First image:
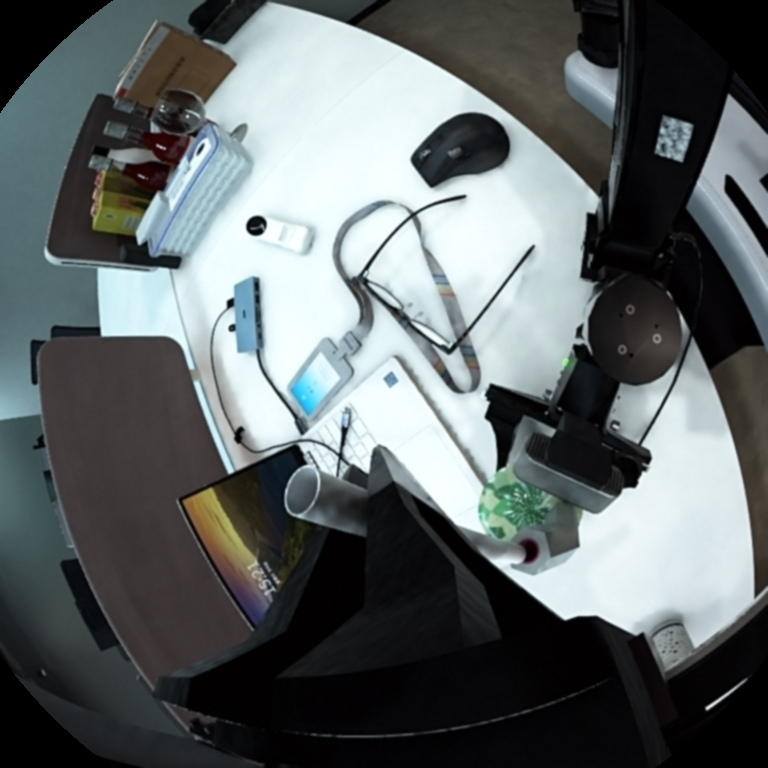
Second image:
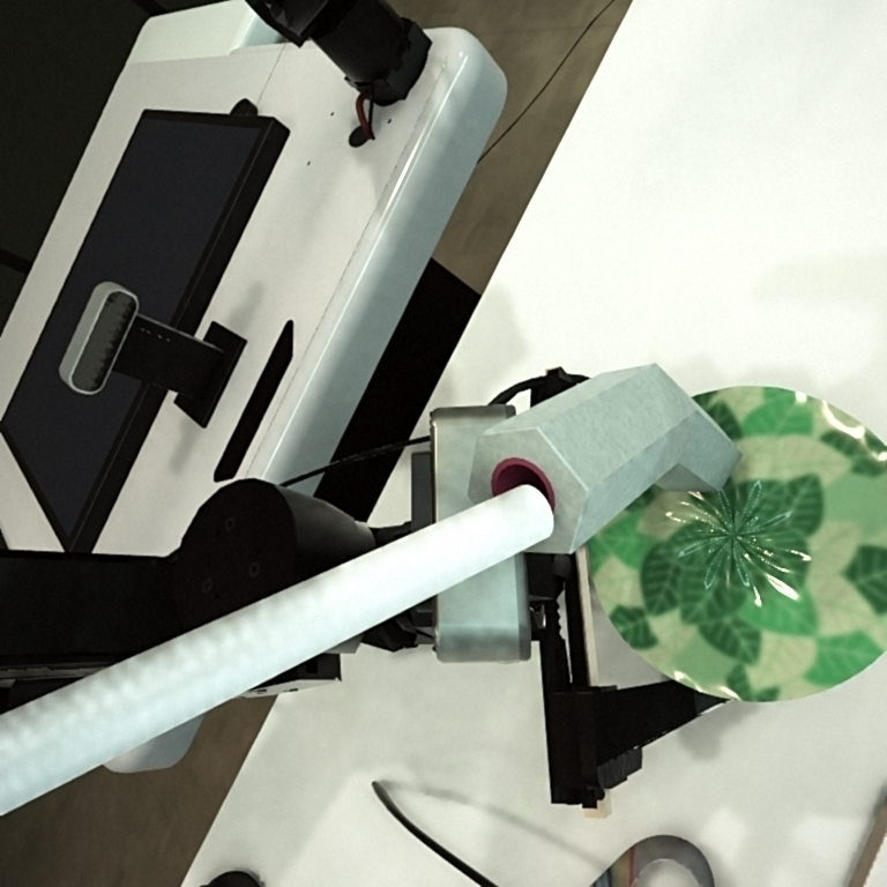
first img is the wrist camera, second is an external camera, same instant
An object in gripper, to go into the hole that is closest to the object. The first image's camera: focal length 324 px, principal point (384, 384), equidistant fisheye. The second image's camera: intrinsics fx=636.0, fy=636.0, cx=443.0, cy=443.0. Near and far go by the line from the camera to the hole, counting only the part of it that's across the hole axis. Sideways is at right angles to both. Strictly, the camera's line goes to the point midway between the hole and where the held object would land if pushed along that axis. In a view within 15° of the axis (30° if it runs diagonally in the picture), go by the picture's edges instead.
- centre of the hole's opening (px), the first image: (527, 551)
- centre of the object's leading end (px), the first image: (517, 554)
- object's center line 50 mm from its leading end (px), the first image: (487, 547)
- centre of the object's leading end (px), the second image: (533, 511)
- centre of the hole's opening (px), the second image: (522, 493)
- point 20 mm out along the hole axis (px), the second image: (461, 533)
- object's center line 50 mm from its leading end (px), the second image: (299, 623)
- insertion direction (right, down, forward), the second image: [0.64, -0.31, 0.70]
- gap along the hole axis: 3.9 mm
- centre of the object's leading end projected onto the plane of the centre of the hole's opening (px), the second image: (543, 504)
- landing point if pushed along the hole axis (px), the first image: (520, 553)
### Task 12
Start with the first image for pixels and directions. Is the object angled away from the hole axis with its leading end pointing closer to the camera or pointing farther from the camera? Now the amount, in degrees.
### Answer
farther, 13 deg
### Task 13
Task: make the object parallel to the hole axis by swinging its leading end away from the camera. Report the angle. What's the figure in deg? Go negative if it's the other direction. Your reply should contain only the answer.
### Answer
-13
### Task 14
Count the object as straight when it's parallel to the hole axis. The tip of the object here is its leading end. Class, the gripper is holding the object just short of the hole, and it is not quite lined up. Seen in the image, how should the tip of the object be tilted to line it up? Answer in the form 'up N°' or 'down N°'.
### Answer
up 7°
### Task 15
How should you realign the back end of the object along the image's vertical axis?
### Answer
Tilt it down
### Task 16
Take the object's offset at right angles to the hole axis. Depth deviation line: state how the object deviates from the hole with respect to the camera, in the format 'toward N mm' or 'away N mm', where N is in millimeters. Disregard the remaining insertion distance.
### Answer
away 5.3 mm
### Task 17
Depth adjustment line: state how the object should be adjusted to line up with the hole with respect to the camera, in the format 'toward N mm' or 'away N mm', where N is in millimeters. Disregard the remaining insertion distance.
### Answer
toward 5.3 mm
